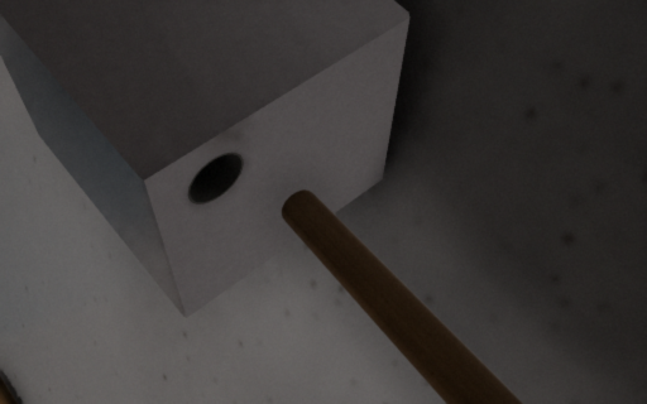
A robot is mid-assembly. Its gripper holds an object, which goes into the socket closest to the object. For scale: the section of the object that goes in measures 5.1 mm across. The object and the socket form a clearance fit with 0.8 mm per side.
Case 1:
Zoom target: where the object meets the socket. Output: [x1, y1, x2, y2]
[140, 30, 470, 360]
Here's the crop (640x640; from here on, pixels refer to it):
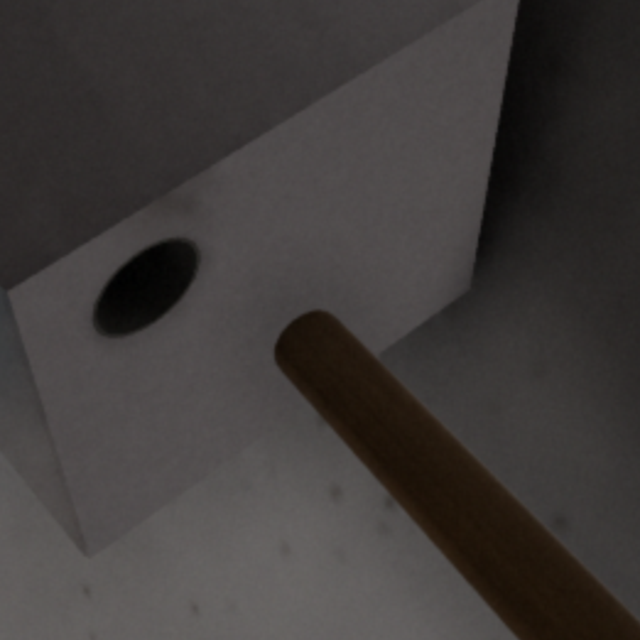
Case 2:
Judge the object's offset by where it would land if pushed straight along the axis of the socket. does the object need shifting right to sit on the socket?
no
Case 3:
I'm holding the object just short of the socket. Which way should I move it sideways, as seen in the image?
Left.
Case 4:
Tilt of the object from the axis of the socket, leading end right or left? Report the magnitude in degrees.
right, 1 deg
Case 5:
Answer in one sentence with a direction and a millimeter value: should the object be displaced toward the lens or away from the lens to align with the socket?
It should be displaced 3.4 mm toward the lens.
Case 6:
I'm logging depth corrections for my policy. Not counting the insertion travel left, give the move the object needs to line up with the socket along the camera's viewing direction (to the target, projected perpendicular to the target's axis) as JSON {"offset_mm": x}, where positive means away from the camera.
{"offset_mm": -3.4}
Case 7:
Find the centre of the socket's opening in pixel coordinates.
(147, 288)
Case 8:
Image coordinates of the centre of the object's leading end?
(296, 330)
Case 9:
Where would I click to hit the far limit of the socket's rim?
(168, 308)
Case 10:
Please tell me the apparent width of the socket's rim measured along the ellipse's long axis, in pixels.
122 px
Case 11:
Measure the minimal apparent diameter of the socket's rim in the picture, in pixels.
61 px
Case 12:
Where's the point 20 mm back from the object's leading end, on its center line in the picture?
(546, 597)
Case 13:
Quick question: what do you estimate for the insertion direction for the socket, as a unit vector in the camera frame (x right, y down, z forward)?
[-0.64, -0.66, 0.39]
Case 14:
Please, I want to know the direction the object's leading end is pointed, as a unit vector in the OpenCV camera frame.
[-0.64, -0.67, 0.38]
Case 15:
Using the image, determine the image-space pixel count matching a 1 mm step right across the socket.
18.4
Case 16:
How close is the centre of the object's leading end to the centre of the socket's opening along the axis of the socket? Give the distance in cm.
0.64 cm
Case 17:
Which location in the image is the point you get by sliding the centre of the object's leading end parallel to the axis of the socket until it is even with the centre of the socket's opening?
(225, 256)
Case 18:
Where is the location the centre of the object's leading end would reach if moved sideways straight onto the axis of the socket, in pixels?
(218, 366)
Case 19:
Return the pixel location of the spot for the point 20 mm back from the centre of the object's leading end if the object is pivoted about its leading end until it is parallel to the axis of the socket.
(548, 594)
